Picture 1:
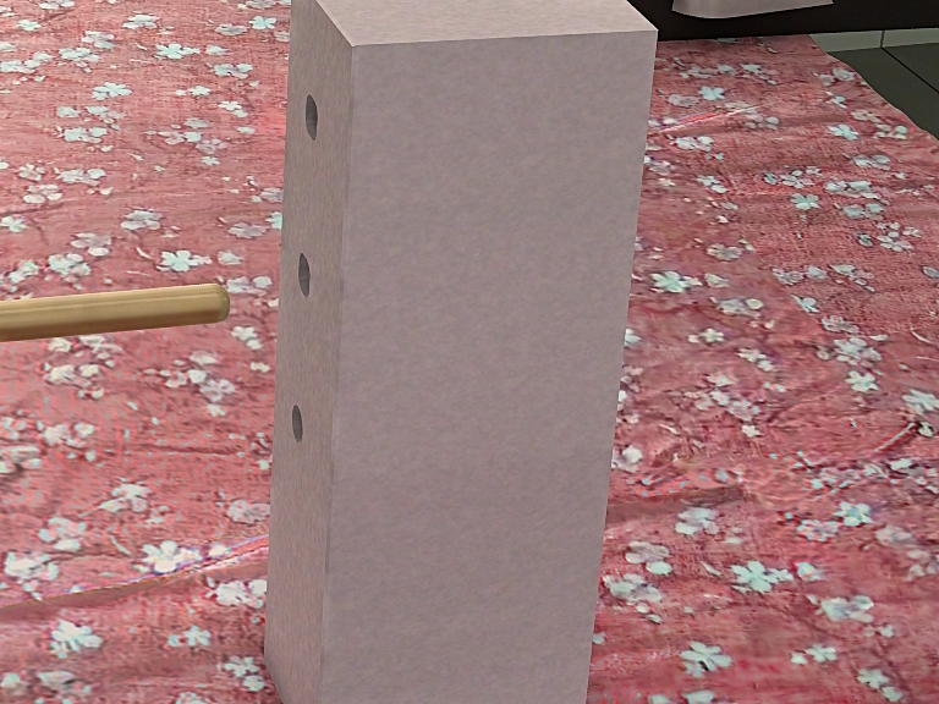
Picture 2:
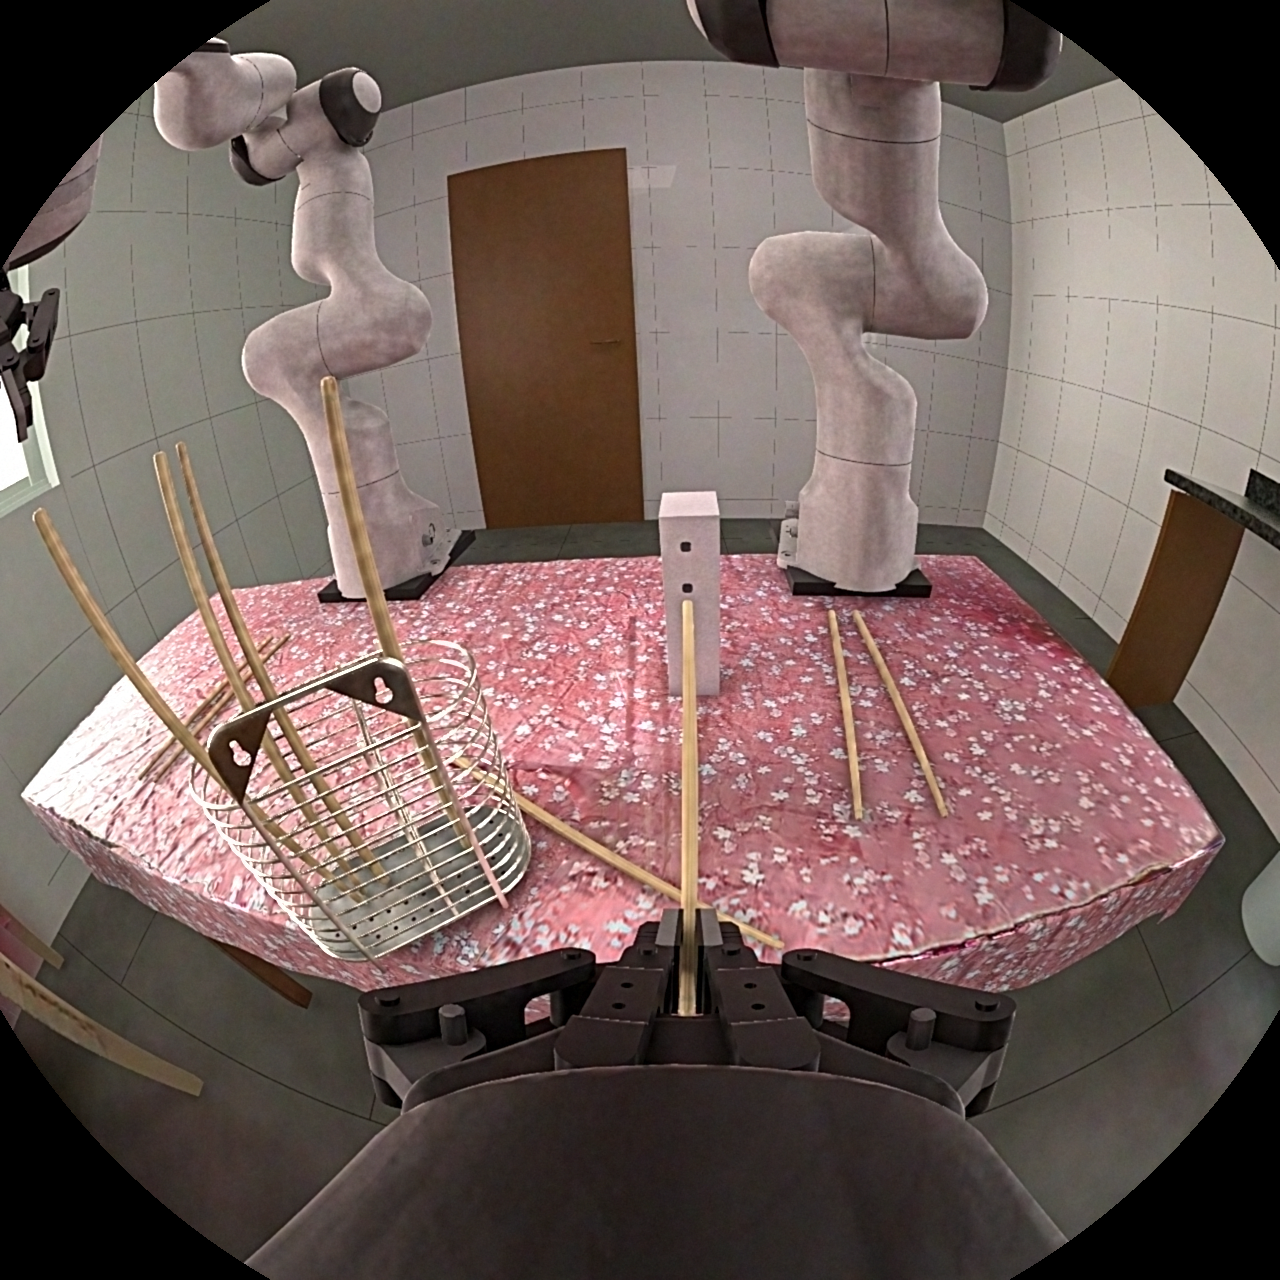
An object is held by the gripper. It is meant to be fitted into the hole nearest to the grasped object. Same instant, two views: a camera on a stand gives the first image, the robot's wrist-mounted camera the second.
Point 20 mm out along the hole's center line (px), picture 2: x=687, y=601
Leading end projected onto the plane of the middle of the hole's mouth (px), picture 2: x=687, y=593
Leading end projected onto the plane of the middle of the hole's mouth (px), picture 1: x=303, y=296
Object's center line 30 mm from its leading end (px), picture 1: x=70, y=315
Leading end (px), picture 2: x=687, y=603
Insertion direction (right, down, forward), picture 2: [0.09, -0.54, 0.84]
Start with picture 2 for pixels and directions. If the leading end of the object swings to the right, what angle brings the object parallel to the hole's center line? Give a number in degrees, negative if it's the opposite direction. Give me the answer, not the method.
1.1
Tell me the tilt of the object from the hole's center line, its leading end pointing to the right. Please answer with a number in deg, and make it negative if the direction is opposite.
-1.1
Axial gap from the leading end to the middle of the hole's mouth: 14.5 mm
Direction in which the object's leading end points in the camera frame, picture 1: [0.94, -0.09, 0.33]
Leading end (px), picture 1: x=228, y=302
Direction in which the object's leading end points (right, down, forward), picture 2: [0.07, -0.54, 0.84]
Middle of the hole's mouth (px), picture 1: x=304, y=275
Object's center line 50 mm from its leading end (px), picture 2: x=688, y=641
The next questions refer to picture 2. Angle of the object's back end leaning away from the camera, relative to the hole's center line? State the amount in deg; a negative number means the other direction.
-0.3
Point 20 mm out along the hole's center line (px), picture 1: x=200, y=283
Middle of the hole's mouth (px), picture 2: x=687, y=588
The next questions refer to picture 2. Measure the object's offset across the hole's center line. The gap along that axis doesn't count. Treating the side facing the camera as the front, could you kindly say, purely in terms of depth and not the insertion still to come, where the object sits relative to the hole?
Behind it
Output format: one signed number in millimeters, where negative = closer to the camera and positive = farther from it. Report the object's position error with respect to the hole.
4.3
